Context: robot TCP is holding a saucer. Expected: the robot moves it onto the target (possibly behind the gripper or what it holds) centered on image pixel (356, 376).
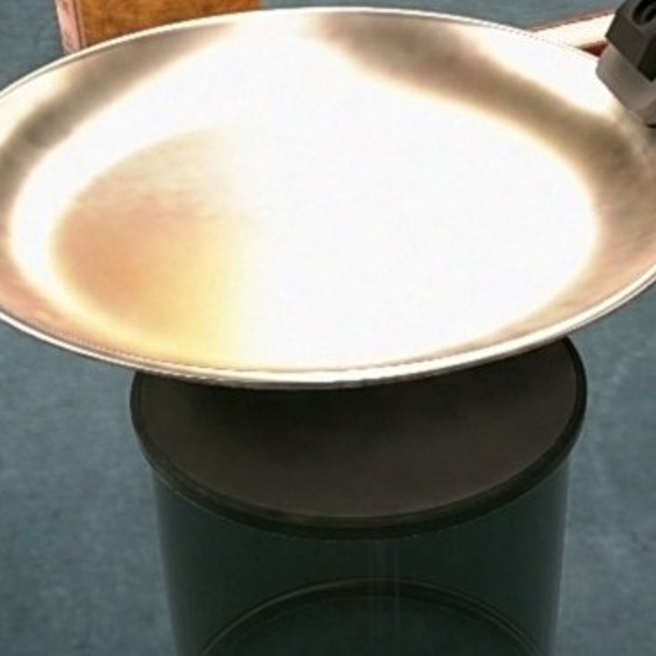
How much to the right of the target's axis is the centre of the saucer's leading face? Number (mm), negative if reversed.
-7

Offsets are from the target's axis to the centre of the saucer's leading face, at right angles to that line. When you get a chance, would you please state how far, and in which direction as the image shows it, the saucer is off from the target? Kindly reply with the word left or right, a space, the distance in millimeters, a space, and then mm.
left 7 mm

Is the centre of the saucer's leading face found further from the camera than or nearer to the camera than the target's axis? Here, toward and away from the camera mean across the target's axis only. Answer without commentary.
further

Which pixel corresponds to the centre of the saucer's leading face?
x=314, y=221

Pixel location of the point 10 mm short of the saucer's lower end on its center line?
x=312, y=173

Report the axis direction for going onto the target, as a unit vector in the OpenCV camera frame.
[0.05, 0.79, 0.61]

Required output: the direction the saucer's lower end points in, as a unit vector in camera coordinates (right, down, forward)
[0.04, 0.79, 0.61]

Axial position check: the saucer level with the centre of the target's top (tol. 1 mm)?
no

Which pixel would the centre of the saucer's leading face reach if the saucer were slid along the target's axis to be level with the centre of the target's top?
x=319, y=323

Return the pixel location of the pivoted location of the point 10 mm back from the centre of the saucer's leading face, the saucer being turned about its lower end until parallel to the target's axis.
x=311, y=173

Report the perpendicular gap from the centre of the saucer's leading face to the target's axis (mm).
20 mm
